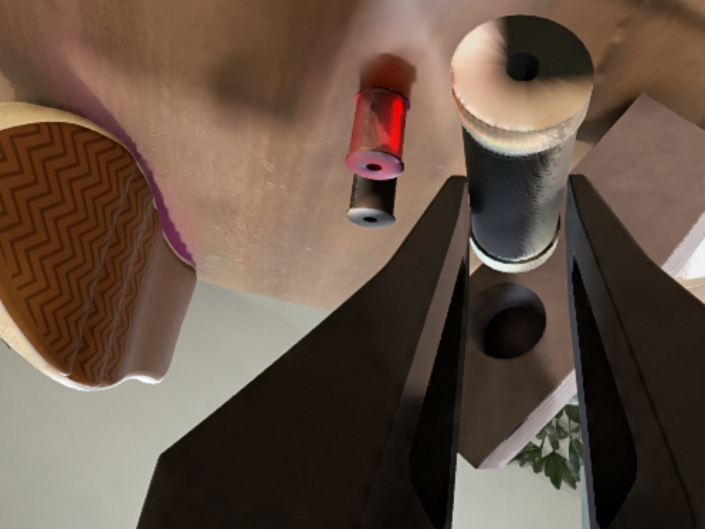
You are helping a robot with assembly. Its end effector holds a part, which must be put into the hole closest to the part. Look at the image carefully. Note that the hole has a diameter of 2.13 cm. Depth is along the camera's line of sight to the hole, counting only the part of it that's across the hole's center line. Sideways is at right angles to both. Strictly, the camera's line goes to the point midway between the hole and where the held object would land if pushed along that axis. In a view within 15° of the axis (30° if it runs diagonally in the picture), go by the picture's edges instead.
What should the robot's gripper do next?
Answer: Swing the part's rear end 8.0 deg to the left and 3.7 deg away from the viewer, pivoting on its leading end. Move the part 0.011 m to the left and 0.010 m toward the viewer. Then push it straight in.
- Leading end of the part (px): (513, 232)
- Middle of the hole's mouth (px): (505, 320)
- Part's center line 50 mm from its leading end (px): (520, 113)
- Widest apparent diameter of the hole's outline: 81 px
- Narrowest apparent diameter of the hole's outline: 75 px
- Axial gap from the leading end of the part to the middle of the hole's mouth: 0.029 m
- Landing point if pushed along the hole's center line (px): (528, 270)
